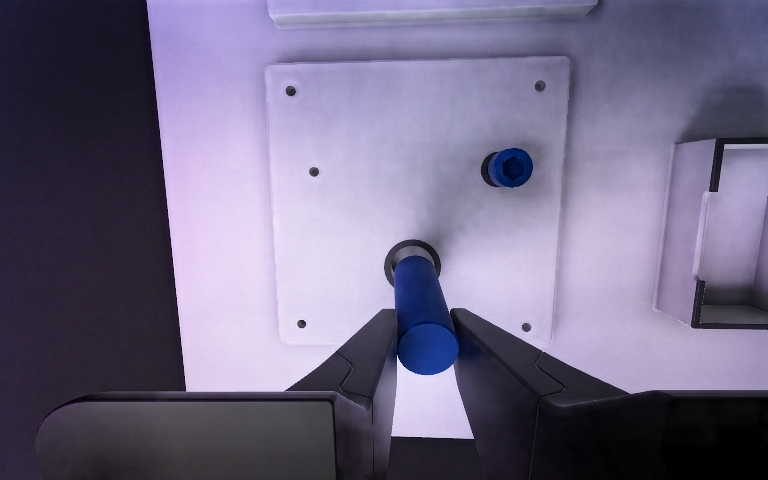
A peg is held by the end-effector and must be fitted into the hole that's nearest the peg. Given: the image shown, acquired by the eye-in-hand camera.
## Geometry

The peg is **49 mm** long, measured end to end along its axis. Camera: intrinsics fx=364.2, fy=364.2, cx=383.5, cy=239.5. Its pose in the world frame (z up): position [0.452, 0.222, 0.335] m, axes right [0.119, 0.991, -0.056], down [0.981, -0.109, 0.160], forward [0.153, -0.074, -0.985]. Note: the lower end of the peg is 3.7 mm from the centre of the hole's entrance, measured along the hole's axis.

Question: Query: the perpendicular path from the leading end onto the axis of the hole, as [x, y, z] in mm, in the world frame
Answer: [-2.1, -0.6, 0.0]
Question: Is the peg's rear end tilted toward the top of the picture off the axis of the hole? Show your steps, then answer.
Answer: Leading end at (414, 274)
30 mm back along its center line: (421, 313)
If it were straight, that would be at (417, 300)
The difference has a component of 13.4 px toward the bottom of the picture
At about 3.16 px/mm, that's 13.4 / 3.16 = 4.2 mm
Its rear end leans asin(4.2 / 30) = 8° that way, so its leading end points toward the top of the picture
=> no
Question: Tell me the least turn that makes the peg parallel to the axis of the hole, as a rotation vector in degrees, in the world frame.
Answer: [2, -8, 0]
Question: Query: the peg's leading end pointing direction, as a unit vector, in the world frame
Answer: [-0.15, -0.03, -0.99]
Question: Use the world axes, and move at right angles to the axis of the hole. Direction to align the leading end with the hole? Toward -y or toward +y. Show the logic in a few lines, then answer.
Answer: Move to the right ≈ -0.8 mm, along [0.12, 0.99, 0.00]
Move toward the bottom of the picture ≈ -2.0 mm, along [0.99, -0.12, 0.00]
y: -0.8 × 0.99 + -2.0 × -0.12 = -0.6 mm
=> -y
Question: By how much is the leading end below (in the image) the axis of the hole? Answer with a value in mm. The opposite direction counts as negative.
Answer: 2.0
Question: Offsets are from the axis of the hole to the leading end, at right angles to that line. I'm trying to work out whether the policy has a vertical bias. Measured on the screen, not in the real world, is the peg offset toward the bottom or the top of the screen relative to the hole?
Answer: Bottom
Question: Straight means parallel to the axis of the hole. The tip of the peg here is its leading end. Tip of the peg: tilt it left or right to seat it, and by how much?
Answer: Right by 3°
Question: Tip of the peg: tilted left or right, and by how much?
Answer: Left by 3°
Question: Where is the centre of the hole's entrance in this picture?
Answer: (412, 267)
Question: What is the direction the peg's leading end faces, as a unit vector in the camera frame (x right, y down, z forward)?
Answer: [0.01, -0.30, 0.95]
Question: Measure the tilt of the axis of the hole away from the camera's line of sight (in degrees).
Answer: 14°
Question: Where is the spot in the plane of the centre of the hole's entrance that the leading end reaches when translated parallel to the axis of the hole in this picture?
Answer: (414, 272)
